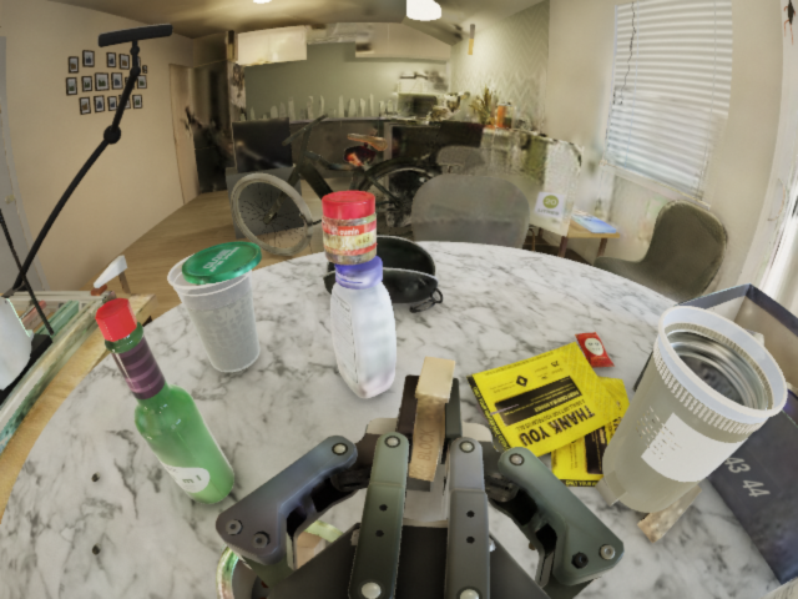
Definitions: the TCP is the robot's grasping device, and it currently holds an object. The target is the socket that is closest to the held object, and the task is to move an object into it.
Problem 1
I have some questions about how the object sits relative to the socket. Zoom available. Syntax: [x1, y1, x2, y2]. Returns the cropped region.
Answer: [310, 360, 540, 590]
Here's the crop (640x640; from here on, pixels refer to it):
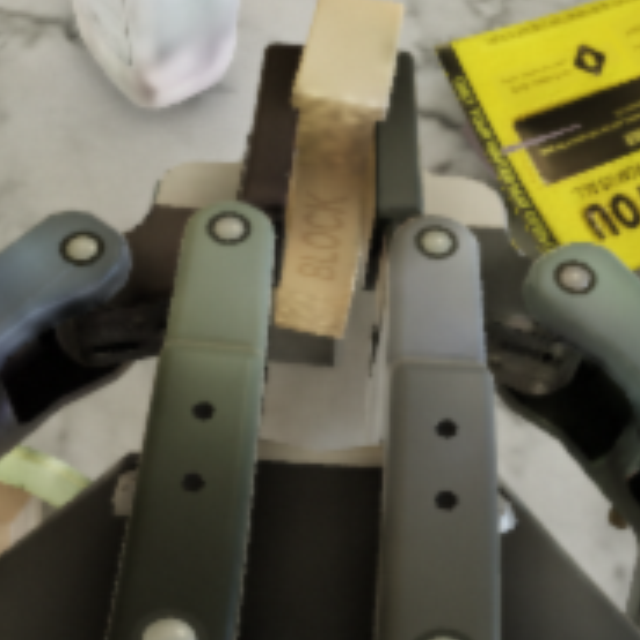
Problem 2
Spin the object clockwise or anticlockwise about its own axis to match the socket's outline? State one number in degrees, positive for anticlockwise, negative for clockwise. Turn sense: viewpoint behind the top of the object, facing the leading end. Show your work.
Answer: Across its leading end, its midline runs from (285, 279) to (352, 292)
Matched to the socket, that would run from (285, 283) to (353, 288)
So it's rolled about 7° clockwise
Answer: 7
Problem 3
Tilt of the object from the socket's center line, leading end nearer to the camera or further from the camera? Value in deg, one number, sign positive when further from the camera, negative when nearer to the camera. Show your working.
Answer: Leading end at (319, 286)
50 mm back along its center line: (339, 144)
If it were straight, that would be at (339, 140)
The difference has a component of 3.8 px nearer to the camera
At about 4.21 px/mm, that's 3.8 / 4.21 = 0.9 mm
Its top leans asin(0.9 / 50) = 1° that way, so its leading end points further from the camera
Answer: 1
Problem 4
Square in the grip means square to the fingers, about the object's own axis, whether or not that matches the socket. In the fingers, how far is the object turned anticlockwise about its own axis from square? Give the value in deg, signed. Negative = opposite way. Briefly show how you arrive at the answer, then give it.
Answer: Across its leading end, its midline runs from (285, 279) to (352, 292)
Square in the fingers, that would run from (285, 283) to (353, 288)
So it's rolled about 8° clockwise
Answer: -8
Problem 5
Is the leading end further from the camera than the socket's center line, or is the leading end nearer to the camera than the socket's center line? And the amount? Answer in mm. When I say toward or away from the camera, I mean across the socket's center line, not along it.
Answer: 4.2 mm nearer
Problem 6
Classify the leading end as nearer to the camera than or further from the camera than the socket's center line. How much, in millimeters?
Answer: 4.2 mm nearer
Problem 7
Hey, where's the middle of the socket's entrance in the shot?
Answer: (301, 307)
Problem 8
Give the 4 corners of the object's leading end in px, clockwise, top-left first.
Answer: (297, 235), (361, 246), (342, 340), (273, 327)
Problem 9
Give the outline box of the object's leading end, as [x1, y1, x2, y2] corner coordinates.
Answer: [273, 235, 361, 340]
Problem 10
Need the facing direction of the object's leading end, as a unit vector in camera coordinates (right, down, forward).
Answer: [-0.02, 0.84, 0.54]
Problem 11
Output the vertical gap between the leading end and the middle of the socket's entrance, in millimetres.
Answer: 17.4
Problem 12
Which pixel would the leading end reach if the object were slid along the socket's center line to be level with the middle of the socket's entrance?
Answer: (313, 324)
